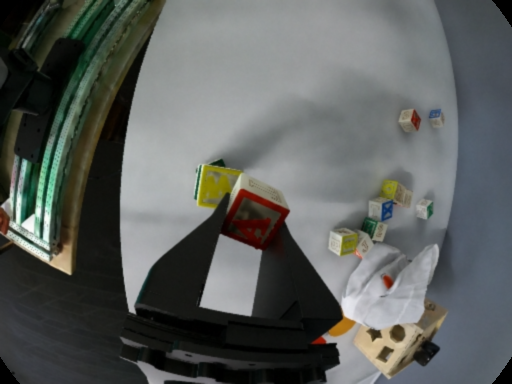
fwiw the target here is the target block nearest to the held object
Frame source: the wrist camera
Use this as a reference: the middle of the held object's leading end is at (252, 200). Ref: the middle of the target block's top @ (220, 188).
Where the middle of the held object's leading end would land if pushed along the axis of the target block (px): (247, 197)
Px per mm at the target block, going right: 1.4
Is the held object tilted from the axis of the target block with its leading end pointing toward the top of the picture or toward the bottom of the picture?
Up
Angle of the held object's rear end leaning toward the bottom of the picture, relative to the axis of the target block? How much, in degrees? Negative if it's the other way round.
+12.2
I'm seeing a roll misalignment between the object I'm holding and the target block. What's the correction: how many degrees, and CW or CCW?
14.2° CCW
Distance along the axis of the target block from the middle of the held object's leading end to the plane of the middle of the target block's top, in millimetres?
Can't tell exactly from nearly end-on: probably 11 to 27 mm. A look from the side would settle it.
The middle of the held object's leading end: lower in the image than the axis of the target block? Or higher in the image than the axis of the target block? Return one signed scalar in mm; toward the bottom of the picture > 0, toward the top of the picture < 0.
+7.0
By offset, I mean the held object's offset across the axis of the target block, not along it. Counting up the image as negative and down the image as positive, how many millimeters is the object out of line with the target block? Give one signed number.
+7.0 mm
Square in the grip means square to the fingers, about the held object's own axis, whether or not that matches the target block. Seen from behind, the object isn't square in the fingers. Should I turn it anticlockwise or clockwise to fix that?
anticlockwise
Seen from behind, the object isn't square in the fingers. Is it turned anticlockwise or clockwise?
clockwise
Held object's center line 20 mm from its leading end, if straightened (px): (261, 206)
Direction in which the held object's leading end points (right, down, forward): [-0.05, -0.36, 0.93]
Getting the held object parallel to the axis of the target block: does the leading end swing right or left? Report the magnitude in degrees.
12.7° left
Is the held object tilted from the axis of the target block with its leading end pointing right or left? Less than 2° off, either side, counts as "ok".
Right
